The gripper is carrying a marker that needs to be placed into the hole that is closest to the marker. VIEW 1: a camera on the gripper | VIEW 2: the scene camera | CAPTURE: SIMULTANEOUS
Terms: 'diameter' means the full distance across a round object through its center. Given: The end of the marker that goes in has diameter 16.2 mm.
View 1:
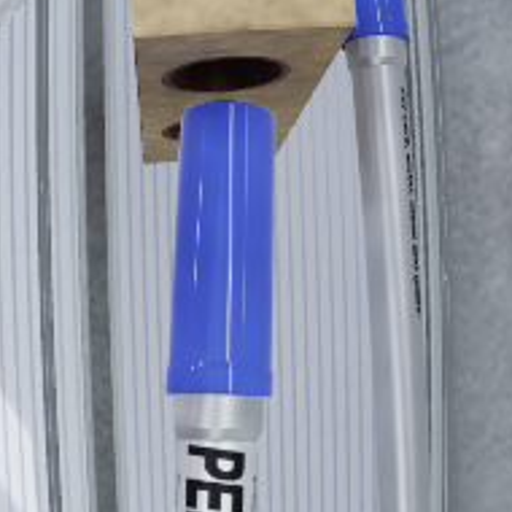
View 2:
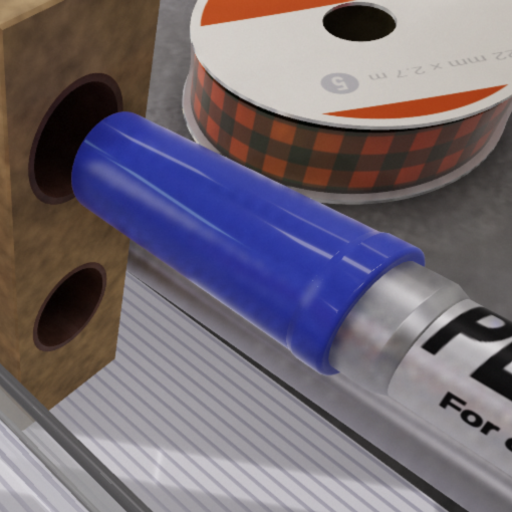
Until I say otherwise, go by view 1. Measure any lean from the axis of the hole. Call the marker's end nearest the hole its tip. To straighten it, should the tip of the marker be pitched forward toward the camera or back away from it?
The tip should be pitched forward toward the camera.
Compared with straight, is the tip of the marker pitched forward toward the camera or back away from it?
The tip is pitched back away from the camera.
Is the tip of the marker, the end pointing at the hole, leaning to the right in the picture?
Yes
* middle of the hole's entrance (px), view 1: (226, 75)
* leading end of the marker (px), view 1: (228, 115)
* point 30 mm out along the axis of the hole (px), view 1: (242, 249)
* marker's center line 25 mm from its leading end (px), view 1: (223, 260)
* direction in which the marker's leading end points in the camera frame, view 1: [0.03, -1.00, -0.05]
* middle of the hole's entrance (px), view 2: (77, 142)
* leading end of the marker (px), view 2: (108, 160)
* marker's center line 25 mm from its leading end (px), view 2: (228, 231)
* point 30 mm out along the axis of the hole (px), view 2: (228, 228)
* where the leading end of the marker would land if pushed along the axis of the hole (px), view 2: (76, 142)
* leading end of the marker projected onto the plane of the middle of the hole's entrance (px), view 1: (224, 75)
